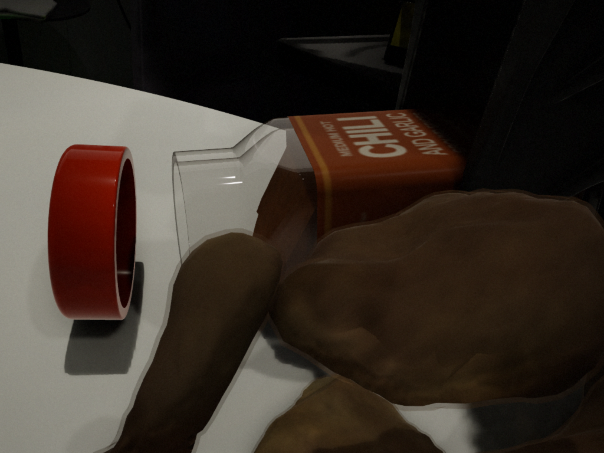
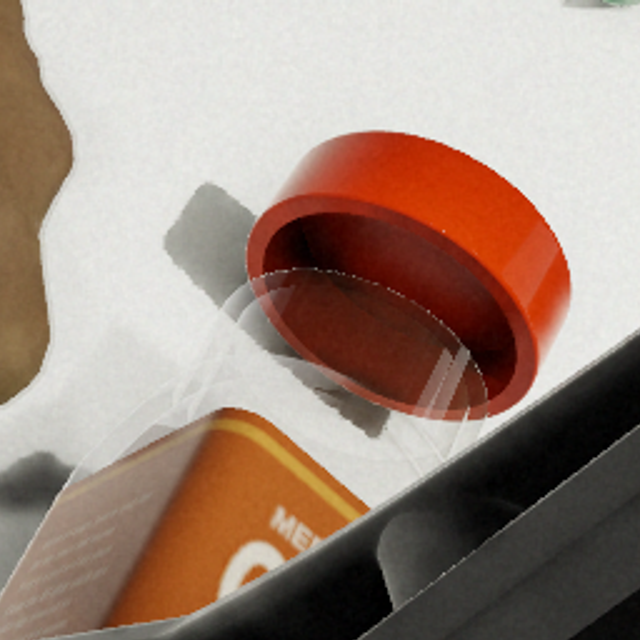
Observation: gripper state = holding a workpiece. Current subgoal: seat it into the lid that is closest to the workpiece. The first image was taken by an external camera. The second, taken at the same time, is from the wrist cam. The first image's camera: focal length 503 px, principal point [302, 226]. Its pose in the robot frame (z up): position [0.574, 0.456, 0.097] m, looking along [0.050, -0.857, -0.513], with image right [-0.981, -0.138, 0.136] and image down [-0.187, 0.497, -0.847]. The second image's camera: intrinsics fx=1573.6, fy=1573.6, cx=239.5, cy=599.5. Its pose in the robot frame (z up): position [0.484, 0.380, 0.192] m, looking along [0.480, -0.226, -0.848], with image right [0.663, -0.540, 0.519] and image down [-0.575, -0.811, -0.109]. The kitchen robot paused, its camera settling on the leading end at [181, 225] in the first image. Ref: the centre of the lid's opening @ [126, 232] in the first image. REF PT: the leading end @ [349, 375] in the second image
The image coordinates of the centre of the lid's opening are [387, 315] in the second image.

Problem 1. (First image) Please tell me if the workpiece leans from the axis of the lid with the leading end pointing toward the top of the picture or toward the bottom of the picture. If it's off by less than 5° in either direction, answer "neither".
down

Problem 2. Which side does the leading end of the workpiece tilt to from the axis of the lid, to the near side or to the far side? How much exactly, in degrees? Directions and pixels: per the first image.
3° to the far side

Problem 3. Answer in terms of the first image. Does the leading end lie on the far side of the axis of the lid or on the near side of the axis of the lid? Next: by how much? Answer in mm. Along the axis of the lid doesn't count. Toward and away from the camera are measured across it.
3.4 mm to the near side

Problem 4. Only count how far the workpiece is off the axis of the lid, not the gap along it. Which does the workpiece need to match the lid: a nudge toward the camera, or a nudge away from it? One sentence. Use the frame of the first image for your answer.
It needs a nudge away from the camera.

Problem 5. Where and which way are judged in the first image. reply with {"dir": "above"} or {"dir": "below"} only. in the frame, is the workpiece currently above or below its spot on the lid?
{"dir": "above"}

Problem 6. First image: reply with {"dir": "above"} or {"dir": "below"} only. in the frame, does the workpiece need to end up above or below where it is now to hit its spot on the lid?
{"dir": "below"}
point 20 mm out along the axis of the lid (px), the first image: [205, 234]
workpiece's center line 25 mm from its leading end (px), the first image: [277, 216]
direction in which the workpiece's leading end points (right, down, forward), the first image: [-0.98, 0.10, -0.16]
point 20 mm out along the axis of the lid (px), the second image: [322, 424]
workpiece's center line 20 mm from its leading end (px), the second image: [295, 489]
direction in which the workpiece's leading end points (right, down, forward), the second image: [0.38, -0.79, 0.49]
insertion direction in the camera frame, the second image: [0.47, -0.79, 0.39]
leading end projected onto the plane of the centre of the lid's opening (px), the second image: [394, 300]
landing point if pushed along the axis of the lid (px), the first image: [125, 224]
